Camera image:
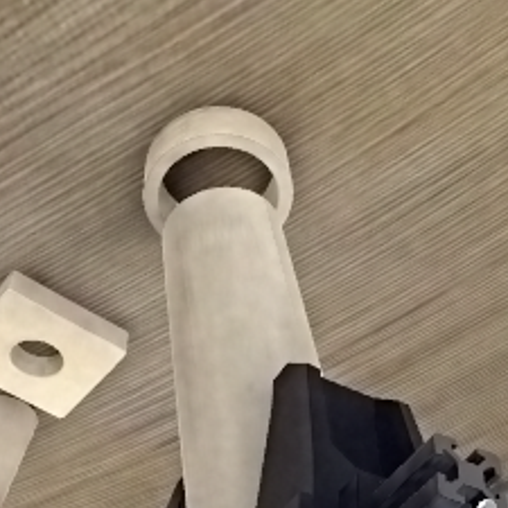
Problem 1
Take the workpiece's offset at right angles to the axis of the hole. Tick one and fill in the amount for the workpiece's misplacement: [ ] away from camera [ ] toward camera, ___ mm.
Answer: Toward camera, 5.7 mm
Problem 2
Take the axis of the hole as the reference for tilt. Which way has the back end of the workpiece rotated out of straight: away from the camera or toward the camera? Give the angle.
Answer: Away from the camera, 3.0°
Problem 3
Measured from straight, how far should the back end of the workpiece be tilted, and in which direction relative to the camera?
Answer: 3.0°, toward the camera
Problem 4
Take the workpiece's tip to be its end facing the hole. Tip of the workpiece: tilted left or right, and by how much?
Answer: Left by 4.9°
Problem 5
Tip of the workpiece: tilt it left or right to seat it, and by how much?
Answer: Right by 4.9°
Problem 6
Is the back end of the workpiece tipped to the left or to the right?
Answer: right
